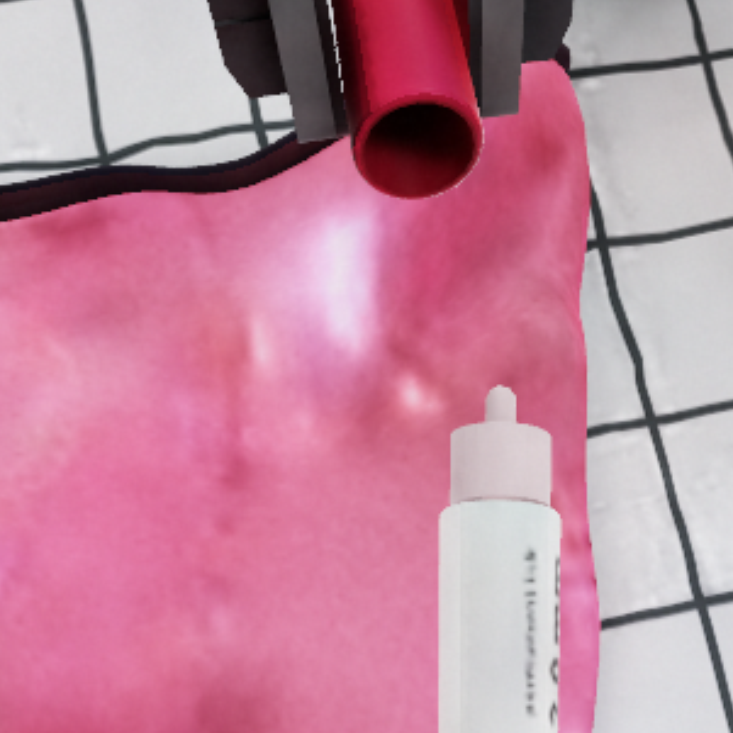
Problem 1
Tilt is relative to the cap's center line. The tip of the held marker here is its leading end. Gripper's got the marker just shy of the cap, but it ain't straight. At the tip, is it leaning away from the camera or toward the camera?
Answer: Toward
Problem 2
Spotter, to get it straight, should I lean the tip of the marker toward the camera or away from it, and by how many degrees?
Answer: Away from the camera, 15°
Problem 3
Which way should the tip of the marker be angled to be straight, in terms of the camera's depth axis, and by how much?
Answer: Away from the camera, 15°
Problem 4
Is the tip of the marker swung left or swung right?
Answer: It's swung right.
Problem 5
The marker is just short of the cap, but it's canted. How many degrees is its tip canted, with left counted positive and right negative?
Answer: -12°
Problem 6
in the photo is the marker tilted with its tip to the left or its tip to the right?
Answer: right
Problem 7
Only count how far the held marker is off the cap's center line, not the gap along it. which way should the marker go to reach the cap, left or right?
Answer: left
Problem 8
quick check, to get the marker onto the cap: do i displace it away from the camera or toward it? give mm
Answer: toward the camera, 5.4 mm
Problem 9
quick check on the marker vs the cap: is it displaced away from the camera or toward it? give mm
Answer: away from the camera, 5.4 mm
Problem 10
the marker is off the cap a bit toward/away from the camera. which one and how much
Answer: away, 5.4 mm
